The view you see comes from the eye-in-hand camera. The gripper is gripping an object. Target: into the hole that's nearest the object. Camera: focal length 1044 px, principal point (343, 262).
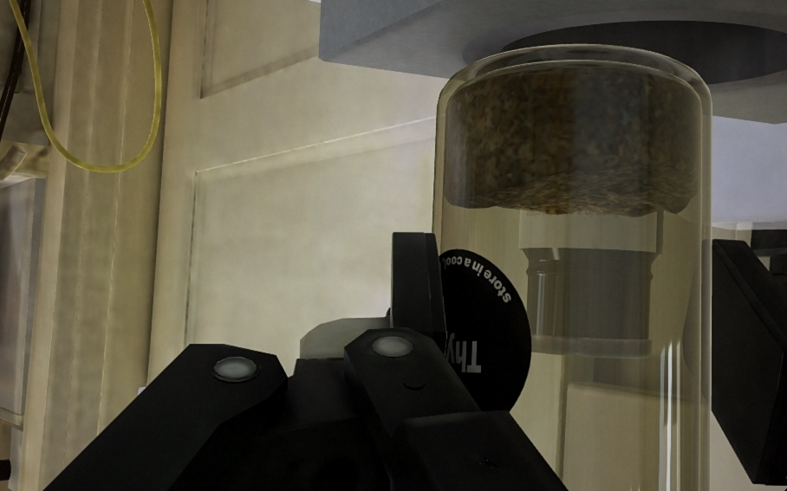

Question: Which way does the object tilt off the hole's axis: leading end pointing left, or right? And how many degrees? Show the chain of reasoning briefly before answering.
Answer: Leading end at (571, 79)
50 mm back along its center line: (564, 389)
If it were straight, that would be at (559, 388)
The difference has a component of 6.2 px right
At about 6.45 px/mm, that's 6.2 / 6.45 = 1.0 mm
Its tail end leans asin(1.0 / 50) = 1° that way, so its leading end points left
Answer: left, 1°
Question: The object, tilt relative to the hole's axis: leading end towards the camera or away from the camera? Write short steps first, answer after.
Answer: If it were straight, the object would be seen about 78° from end-on
It's seen about 72° from end-on
Its tail end leans 78 - 72 = 6° towards the camera, so its leading end points away from the camera
Answer: away
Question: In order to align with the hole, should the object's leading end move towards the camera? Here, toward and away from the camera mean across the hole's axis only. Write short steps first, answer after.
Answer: Leading end at (571, 79), hole at (647, 58)
Gap along the axis ≈ 2.9 mm
Pushed straight in, it lands at (572, 62)
Its miss has a component of 3.0 px away from the camera
Scale that way ≈ 1.38 px/mm
Offset = 3.0 / 1.38 = 2.2 mm
Answer: yes
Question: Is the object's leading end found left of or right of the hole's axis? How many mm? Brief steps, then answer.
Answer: Leading end at (571, 79), hole at (647, 58)
Gap along the axis ≈ 2.9 mm
Pushed straight in, it lands at (572, 62)
Its miss has a component of 75.4 px left
Scale that way ≈ 6.45 px/mm
Offset = 75.4 / 6.45 = 11.7 mm
Answer: left, 11.7 mm
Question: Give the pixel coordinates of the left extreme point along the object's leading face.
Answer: (448, 82)
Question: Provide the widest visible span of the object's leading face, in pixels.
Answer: 254 px
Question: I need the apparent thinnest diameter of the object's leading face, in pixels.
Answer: 76 px
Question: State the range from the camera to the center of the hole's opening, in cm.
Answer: 17.4 cm
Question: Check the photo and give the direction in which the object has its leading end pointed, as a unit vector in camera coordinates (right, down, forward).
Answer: [0.05, -0.99, 0.13]
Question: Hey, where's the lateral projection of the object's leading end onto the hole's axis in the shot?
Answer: (647, 76)
